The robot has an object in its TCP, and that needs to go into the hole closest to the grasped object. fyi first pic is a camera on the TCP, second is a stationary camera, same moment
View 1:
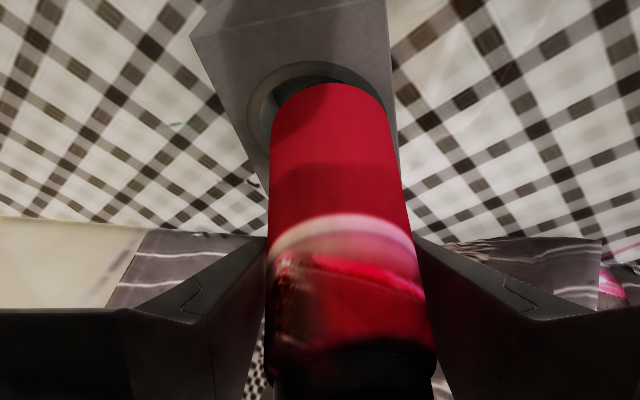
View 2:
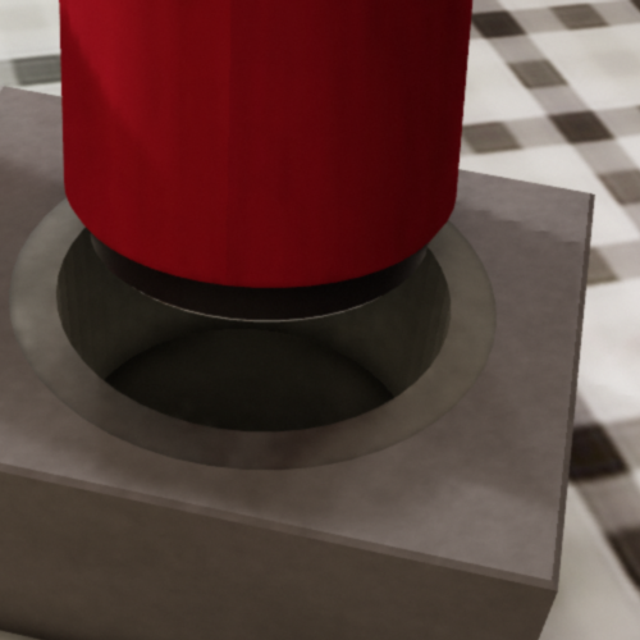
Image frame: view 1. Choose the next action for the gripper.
Tilt the object's back end 6° to the left and 5° away from the viewer, pivoting on its leading end. Shift the object 6 mm to the left and 3 mm away from the viewer. Then push it straight in.
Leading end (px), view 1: [329, 129]
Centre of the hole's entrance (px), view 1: [316, 127]
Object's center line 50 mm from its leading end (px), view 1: [336, 209]
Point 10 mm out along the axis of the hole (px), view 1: [313, 141]
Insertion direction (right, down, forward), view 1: [0.09, -0.74, 0.66]
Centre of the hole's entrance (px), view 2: [255, 288]
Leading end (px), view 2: [259, 232]
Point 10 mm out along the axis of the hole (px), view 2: [258, 226]
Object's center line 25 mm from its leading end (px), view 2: [265, 46]
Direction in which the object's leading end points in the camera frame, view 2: [-0.04, 0.75, 0.66]
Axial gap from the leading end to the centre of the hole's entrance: 4 mm
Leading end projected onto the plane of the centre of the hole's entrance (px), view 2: [258, 255]
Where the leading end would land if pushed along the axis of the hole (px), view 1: [329, 123]
